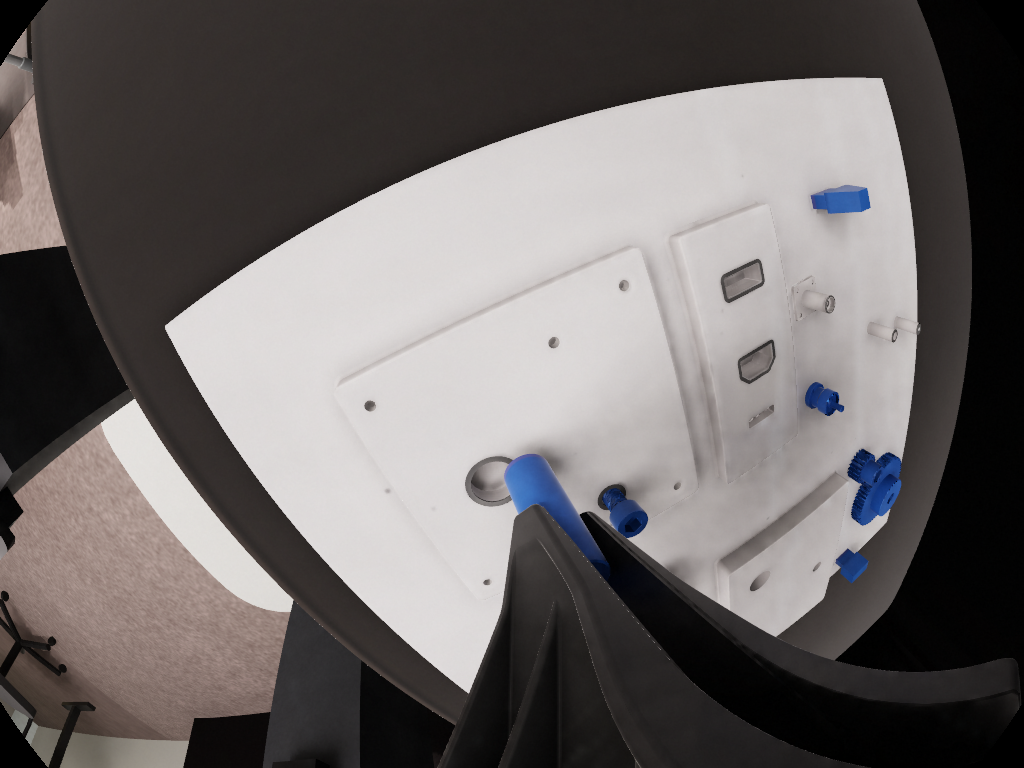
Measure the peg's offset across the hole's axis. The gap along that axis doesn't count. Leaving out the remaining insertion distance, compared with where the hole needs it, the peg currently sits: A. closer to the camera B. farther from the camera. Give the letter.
A
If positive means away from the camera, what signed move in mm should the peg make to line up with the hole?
+3.7 mm
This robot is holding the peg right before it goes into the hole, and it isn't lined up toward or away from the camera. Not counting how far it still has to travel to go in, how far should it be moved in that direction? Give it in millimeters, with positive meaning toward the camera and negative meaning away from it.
-3.7 mm
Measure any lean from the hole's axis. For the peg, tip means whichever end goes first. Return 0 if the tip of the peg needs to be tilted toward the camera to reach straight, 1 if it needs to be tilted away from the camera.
1
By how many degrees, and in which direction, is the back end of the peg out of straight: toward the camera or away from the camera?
5°, away from the camera
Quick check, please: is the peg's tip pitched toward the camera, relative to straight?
Yes
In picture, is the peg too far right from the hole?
Yes
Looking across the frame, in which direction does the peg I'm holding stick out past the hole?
To the right.
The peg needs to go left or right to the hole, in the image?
Left
